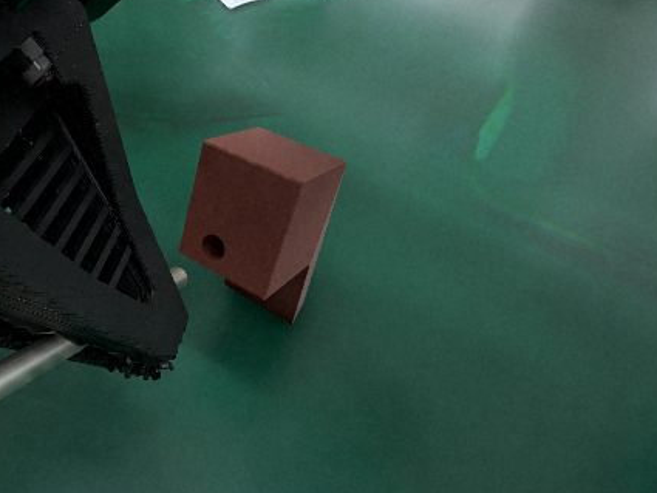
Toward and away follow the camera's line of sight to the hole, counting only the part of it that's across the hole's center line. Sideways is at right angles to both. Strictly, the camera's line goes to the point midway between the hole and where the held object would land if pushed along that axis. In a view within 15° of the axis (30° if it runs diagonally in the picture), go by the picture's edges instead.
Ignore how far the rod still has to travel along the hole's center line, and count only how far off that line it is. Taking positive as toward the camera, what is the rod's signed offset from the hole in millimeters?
+7.8 mm

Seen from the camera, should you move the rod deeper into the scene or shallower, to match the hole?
Deeper

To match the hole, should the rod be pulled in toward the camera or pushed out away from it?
Pushed out

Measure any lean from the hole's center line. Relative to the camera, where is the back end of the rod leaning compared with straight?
Toward the camera

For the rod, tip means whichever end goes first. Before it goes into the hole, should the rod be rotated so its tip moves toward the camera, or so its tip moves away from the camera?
It should be rotated so its tip moves toward the camera.
